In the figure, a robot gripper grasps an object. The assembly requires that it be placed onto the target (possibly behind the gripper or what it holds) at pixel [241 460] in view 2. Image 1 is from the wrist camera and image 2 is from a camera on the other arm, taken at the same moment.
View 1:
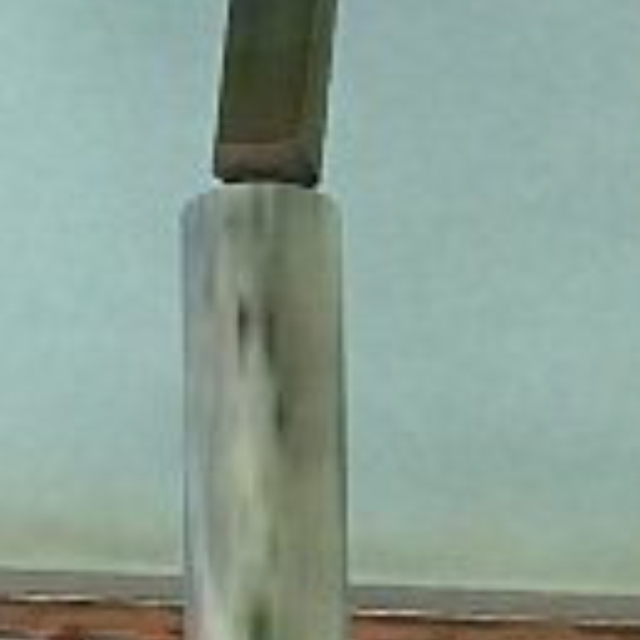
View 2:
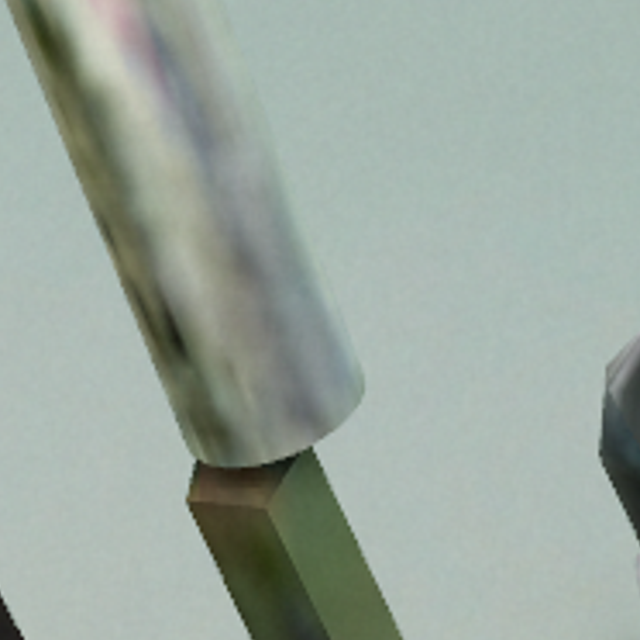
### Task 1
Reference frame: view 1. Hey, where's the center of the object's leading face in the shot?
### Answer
(261, 218)
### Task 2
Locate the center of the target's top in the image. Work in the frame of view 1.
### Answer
(266, 177)
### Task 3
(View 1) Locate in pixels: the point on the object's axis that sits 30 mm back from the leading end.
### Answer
(266, 607)
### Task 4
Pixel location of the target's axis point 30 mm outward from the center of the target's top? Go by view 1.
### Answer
(241, 566)
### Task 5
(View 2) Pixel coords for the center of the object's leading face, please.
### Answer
(275, 410)
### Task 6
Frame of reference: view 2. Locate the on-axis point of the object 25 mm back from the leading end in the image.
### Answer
(147, 83)
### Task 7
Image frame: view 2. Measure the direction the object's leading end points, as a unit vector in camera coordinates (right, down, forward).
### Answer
[0.39, 0.74, 0.55]
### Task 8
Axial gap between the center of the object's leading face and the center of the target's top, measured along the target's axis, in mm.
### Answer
1.1 mm
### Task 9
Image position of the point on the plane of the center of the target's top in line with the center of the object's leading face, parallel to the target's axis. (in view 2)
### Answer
(280, 422)
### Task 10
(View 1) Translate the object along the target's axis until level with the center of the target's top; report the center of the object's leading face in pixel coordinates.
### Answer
(262, 204)
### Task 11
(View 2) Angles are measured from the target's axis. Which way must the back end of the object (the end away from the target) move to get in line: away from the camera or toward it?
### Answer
Toward it
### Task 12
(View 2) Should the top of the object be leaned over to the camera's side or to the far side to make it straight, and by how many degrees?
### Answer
To the camera's side, 7 degrees.
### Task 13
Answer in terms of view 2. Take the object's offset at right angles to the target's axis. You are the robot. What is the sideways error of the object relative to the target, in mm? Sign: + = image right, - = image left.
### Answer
+3.4 mm
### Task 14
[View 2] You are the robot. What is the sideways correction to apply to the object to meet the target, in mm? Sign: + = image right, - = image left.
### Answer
-3.4 mm
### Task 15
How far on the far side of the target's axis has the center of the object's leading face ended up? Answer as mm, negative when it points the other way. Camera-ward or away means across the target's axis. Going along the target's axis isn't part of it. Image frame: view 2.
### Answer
1.7
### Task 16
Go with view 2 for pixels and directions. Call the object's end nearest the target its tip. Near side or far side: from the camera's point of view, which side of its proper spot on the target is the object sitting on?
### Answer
Far side
